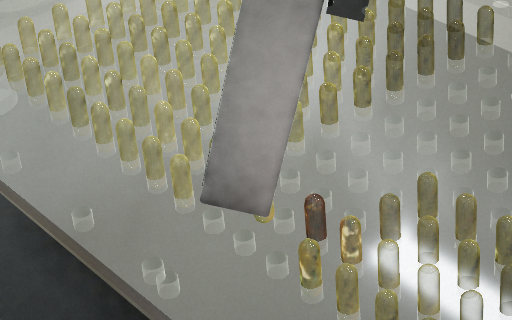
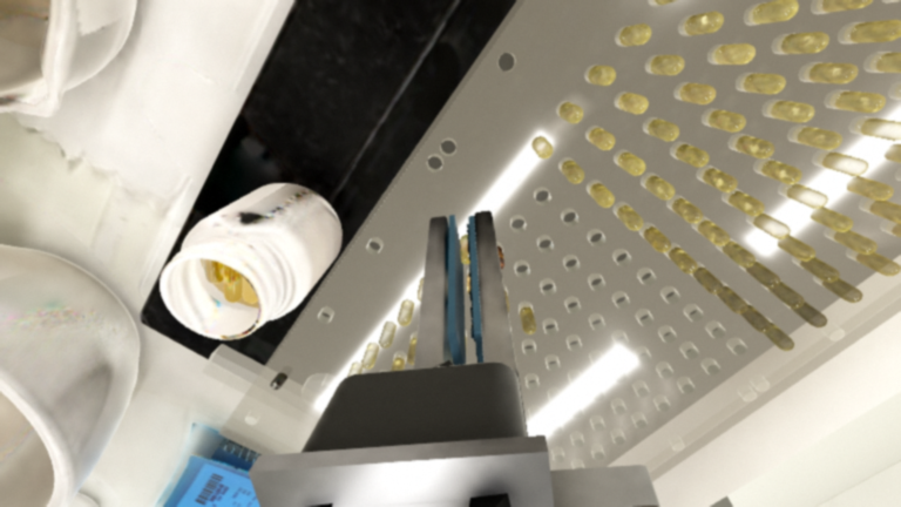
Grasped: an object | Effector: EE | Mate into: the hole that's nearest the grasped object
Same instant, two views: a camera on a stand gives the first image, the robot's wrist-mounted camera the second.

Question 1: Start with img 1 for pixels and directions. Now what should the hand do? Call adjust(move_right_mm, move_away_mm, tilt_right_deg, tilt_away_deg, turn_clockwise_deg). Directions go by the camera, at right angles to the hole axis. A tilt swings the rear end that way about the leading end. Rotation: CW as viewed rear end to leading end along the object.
adjust(2.3, -0.6, 2, 0, 0)

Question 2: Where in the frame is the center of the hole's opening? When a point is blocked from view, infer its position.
(276, 257)

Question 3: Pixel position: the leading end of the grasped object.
(265, 221)

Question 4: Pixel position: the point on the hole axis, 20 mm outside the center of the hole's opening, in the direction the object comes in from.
(271, 201)

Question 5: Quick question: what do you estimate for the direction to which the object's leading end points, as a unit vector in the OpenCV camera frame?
[0.11, 0.83, 0.54]

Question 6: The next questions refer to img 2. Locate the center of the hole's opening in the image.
(467, 232)

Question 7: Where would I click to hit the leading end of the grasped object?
(467, 239)

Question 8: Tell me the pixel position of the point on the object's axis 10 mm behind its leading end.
(466, 248)

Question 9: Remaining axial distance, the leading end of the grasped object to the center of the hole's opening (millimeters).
13 mm

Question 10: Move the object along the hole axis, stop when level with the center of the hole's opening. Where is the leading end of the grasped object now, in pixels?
(467, 227)

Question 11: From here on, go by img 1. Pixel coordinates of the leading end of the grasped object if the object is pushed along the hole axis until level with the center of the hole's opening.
(268, 257)
